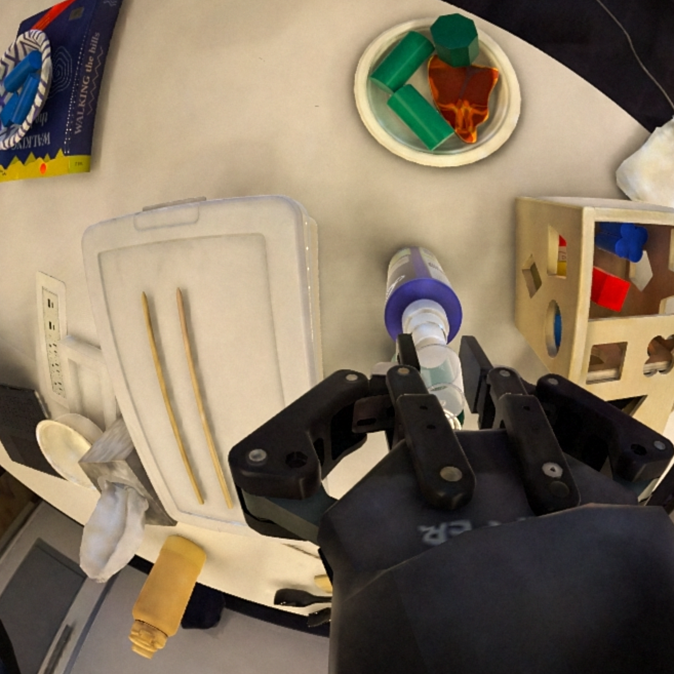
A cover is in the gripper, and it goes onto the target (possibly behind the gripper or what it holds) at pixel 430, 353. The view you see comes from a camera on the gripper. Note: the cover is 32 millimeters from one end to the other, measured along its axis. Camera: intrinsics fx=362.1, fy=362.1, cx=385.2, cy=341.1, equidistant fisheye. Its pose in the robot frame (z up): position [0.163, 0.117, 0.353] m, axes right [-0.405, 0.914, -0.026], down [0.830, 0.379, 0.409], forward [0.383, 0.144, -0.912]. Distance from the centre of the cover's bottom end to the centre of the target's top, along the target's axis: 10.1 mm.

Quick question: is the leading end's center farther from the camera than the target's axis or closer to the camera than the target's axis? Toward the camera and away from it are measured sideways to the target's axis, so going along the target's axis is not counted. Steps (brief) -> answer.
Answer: Leading end at (434, 367), target at (430, 353)
Gap along the axis ≈ 10.1 mm
Pushed straight on, it lands at (432, 358)
Its miss has a component of 5.2 px farther from the camera
Scale that way ≈ 1.76 px/mm
Offset = 5.2 / 1.76 = 3.0 mm
Answer: farther
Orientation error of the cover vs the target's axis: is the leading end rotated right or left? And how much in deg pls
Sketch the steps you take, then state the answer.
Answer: Leading end at (434, 367)
30 mm back along its center line: (442, 401)
If it were straight, that would be at (440, 402)
The difference has a component of 1.7 px right
At about 2.44 px/mm, that's 1.7 / 2.44 = 0.7 mm
Its rear end leans asin(0.7 / 30) = 1° that way, so its leading end points left
Answer: 1° left
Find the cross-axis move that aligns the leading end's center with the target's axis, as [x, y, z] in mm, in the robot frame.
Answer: [-2.3, -1.9, 0.0]
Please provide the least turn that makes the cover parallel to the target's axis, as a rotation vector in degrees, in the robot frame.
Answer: [1, 1, 0]
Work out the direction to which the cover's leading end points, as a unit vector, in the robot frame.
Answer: [0.02, -0.01, -1.00]
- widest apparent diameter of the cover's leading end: 53 px
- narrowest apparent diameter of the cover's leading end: 47 px
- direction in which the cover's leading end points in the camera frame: [0.01, -0.40, 0.92]
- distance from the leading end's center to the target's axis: 2.9 mm
